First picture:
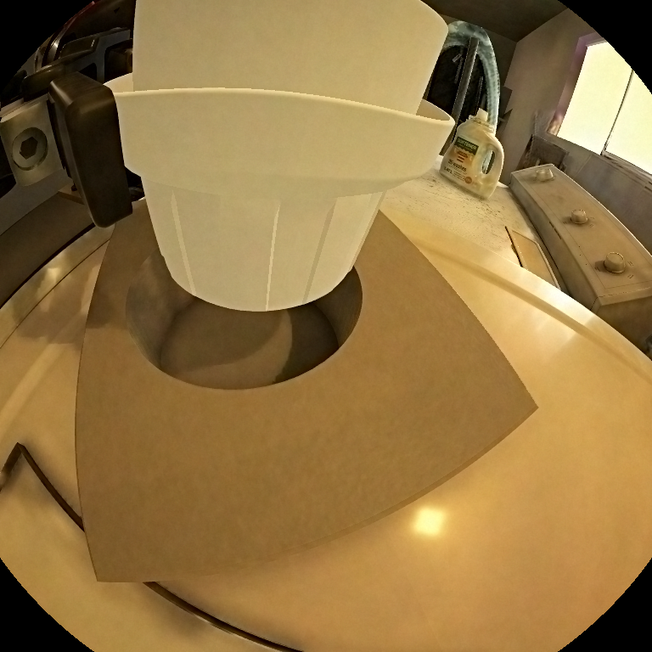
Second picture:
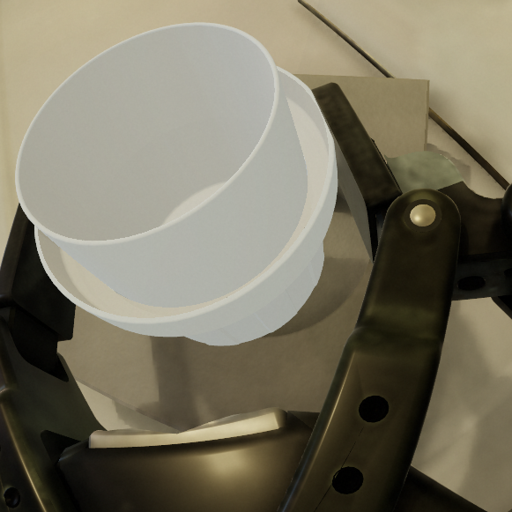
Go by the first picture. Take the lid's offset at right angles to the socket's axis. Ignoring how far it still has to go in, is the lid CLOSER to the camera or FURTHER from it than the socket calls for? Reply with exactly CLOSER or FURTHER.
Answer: FURTHER
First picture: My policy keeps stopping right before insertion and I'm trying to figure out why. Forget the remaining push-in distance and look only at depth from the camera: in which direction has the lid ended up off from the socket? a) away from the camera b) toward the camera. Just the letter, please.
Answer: a
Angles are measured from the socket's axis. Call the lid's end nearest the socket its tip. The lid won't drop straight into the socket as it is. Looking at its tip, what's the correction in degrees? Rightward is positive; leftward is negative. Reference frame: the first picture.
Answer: +2°
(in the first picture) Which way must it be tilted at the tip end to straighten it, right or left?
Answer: right
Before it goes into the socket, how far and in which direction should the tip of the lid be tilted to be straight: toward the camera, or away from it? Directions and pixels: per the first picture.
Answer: 6° toward the camera
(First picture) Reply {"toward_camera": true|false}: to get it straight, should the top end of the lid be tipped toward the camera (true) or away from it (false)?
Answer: {"toward_camera": false}
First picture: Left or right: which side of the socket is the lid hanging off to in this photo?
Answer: right
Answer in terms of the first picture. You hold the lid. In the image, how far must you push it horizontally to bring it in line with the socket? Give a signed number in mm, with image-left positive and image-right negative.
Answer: +5.5 mm
